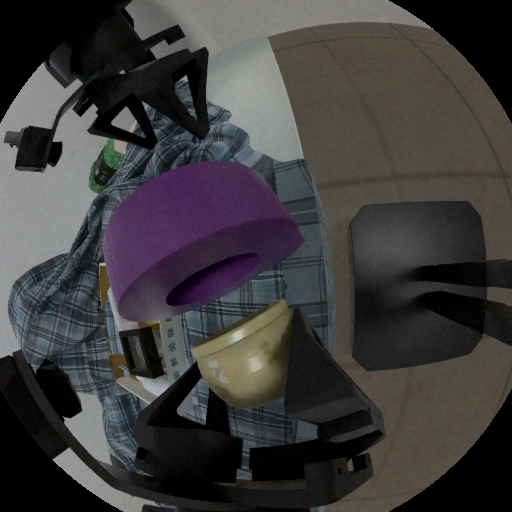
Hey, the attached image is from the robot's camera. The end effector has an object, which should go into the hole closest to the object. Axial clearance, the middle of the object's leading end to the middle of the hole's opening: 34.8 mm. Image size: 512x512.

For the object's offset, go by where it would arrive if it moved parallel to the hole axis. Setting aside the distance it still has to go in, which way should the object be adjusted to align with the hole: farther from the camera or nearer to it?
Farther

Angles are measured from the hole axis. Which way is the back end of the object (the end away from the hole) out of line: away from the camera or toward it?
Away from the camera

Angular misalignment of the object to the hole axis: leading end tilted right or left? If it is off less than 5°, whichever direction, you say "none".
none

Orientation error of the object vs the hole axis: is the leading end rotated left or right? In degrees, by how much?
1° left
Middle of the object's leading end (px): (237, 323)
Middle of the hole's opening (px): (214, 282)
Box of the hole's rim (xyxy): [165, 252, 260, 305]
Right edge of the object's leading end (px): (281, 298)
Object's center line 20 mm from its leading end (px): (251, 349)
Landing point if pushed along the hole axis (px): (213, 279)
